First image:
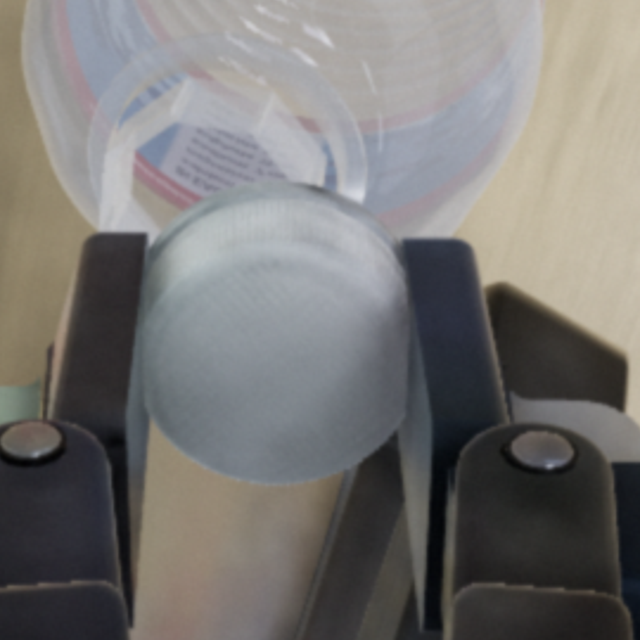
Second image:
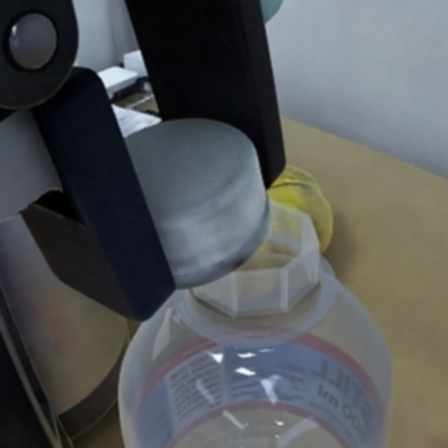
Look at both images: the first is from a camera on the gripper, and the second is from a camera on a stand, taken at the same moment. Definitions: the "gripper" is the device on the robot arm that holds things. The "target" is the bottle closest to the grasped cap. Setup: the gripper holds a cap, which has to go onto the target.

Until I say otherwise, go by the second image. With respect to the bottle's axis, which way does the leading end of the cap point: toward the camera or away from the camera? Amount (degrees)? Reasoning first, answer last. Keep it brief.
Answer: Leading end at [184, 223]
10 mm back along its center line: [169, 177]
If it were straight, that would be at [176, 171]
The difference has a component of 4.4 px toward the camera
At about 3.09 px/mm, that's 4.4 / 3.09 = 1.4 mm
Its back end leans asin(1.4 / 10) = 8° that way, so its leading end points away from the camera
Final answer: away, 8°
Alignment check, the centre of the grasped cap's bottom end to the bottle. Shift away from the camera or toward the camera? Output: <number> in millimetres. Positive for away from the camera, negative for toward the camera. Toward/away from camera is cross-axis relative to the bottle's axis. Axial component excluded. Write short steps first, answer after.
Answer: The second image: leading end at [184, 223], bottle at [252, 234]
The first image: leading end at [275, 307], bottle at [205, 212]
Let g be the gap along the axis, d the offset away from the second image's camera, and s the offset to the right in the second image
s ≈ -11.3 mm
In the second image it looks 2.3 mm out along the axis: 0.81 g + 0.58 d + 0.04 s = 2.3
In the first image it looks 10.5 mm across the axis (right is positive): -0.48 d - 0.88 s = 10.5
Solving: g = 4.2 mm, d = -1.2 mm
Final answer: 1.2
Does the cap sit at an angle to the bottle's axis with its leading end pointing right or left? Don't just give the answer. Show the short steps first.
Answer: Leading end at [184, 223]
10 mm back along its center line: [169, 177]
If it were straight, that would be at [176, 171]
The difference has a component of 7.1 px left
At about 6.44 px/mm, that's 7.1 / 6.44 = 1.1 mm
Its back end leans asin(1.1 / 10) = 6° that way, so its leading end points right
Final answer: right
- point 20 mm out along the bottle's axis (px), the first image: [162, 307]
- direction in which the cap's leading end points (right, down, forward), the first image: [0.01, -0.42, 0.91]
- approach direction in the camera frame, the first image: [0.19, -0.42, 0.89]
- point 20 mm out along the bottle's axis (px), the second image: [245, 127]
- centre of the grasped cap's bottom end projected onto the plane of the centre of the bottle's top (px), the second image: [187, 245]
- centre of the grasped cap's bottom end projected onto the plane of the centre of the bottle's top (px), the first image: [282, 286]
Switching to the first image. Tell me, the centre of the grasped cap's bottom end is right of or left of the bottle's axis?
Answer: right
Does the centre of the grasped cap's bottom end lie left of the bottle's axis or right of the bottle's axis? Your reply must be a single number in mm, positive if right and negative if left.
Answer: 10.3
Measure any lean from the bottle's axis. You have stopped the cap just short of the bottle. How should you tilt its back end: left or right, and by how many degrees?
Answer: Left, 10°
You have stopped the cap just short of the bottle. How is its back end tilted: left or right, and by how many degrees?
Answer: Right, 10°
